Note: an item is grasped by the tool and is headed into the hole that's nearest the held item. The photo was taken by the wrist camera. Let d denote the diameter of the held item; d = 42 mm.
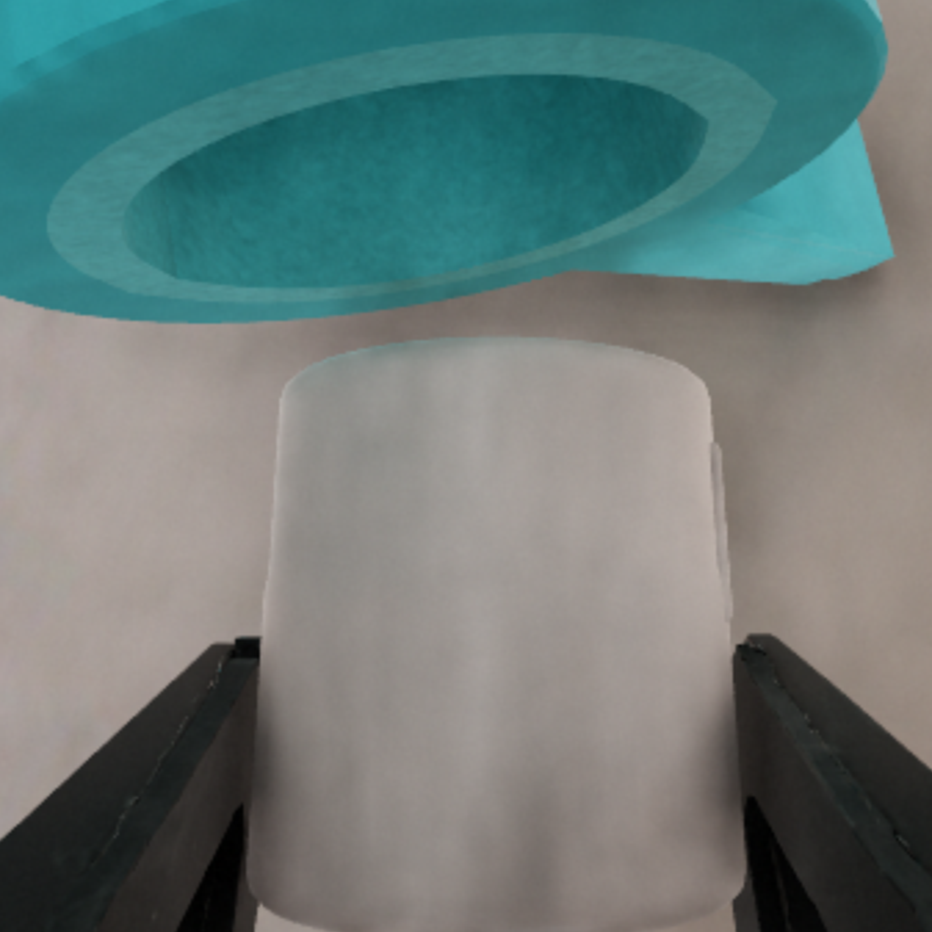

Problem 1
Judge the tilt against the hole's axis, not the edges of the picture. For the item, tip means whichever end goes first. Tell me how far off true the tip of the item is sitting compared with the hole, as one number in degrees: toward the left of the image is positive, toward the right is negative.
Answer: -10.6°
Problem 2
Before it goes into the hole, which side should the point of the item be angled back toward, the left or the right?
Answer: It should be angled back toward the left.
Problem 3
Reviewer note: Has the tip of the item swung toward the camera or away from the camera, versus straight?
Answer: The tip has swung 7.8° away from the camera.
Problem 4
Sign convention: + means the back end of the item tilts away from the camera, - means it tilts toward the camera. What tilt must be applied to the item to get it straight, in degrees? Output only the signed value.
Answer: +7.8
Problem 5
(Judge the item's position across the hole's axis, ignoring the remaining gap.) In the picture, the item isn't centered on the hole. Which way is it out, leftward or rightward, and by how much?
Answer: Rightward, 3.2 mm
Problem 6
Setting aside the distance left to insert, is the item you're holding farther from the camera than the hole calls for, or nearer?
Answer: Farther
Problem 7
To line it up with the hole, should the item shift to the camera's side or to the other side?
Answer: the camera's side
